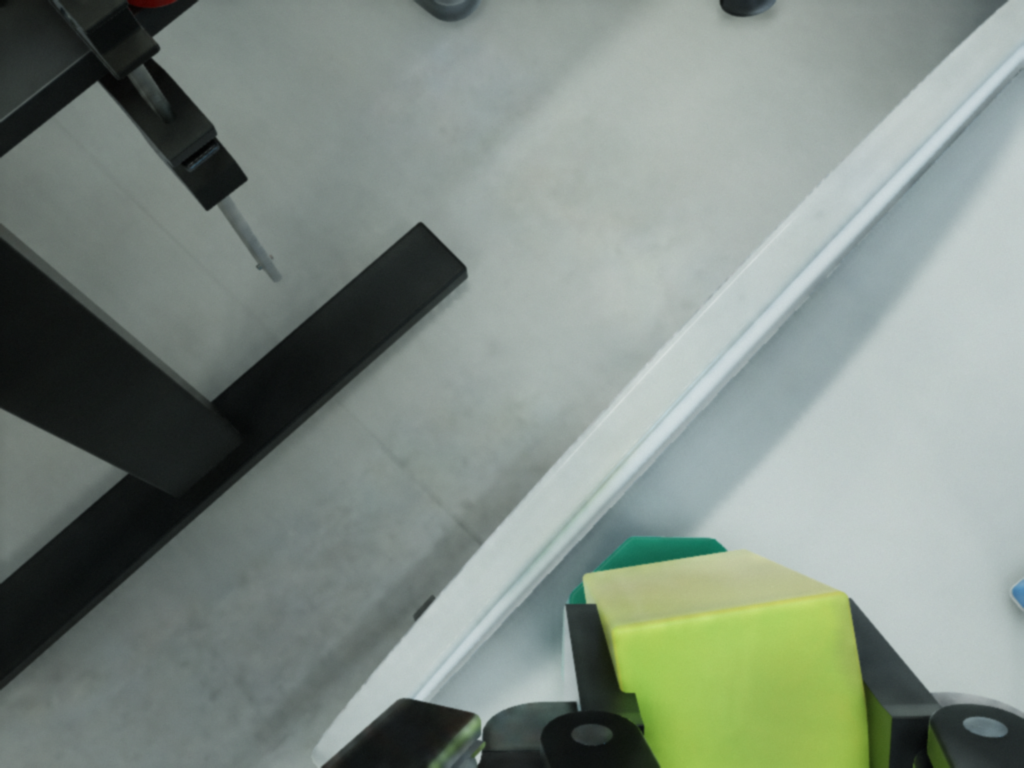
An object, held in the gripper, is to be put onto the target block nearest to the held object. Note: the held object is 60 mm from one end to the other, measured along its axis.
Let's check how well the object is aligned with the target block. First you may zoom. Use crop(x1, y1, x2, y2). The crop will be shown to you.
crop(490, 388, 870, 768)
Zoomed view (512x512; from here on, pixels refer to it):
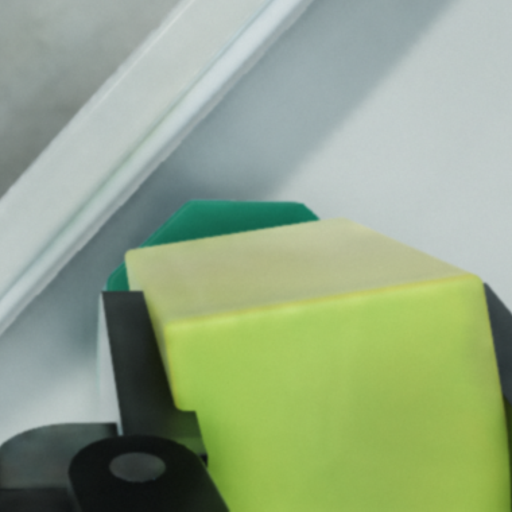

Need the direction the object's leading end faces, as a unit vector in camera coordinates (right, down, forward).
[0.00, 0.06, 1.00]

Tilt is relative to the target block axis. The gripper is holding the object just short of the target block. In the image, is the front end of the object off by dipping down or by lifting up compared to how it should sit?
up

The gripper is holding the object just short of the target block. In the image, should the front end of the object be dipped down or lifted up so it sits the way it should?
down

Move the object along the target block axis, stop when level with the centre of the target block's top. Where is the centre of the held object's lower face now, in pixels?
(248, 343)

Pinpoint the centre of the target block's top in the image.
(247, 341)

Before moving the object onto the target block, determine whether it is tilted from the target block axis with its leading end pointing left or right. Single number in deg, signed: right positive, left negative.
-1

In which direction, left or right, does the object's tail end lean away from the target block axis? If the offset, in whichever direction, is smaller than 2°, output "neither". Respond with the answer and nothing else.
neither

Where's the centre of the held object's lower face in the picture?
(252, 342)
